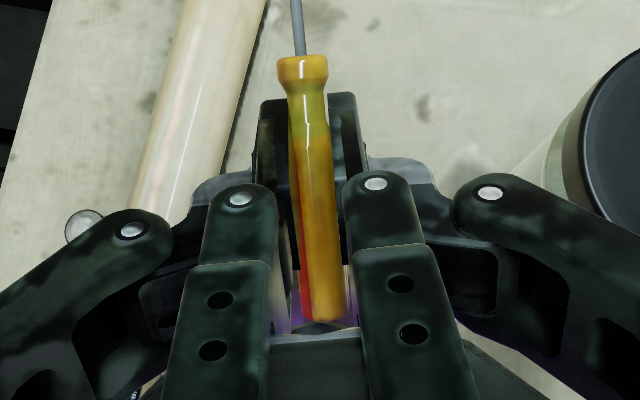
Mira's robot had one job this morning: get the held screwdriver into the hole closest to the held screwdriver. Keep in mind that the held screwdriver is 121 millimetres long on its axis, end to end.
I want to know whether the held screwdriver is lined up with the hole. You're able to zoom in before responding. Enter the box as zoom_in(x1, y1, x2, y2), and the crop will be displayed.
zoom_in(200, 80, 520, 400)
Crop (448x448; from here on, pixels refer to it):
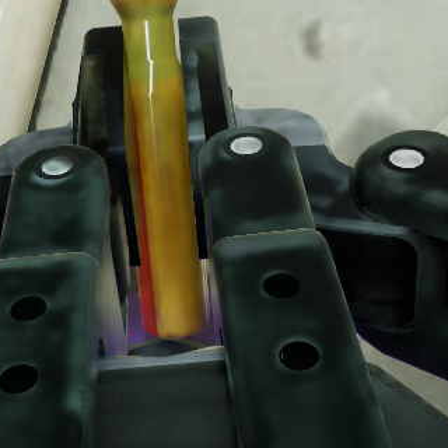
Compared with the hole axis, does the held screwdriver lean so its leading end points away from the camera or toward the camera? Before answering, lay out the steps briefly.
If it were straight, the held screwdriver would be seen about 61° from end-on
It's seen about 68° from end-on
Its back end leans 68 - 61 = 7° away from the camera, so its leading end points toward the camera
So: toward
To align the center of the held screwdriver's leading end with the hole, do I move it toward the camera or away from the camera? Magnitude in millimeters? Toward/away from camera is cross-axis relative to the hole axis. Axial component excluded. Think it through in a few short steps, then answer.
Leading end at [177, 328], hole at [162, 362]
Gap along the axis ≈ 3.5 mm
Pushed straight in, it lands at [178, 346]
Its miss has a component of 14.1 px away from the camera
Scale that way ≈ 3.08 px/mm
Offset = 14.1 / 3.08 = 4.6 mm
So: 4.6 mm toward
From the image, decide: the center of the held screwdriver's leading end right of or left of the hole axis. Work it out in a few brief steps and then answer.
Leading end at [177, 328], hole at [162, 362]
Gap along the axis ≈ 3.5 mm
Pushed straight in, it lands at [178, 346]
Its miss has a component of 18.0 px right
Scale that way ≈ 5.9 px/mm
Offset = 18.0 / 5.9 = 3.1 mm
So: right
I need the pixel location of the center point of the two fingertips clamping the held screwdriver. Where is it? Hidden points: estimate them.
[153, 73]
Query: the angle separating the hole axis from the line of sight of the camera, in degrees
59
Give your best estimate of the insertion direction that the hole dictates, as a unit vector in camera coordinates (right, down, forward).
[0.08, 0.94, 0.34]
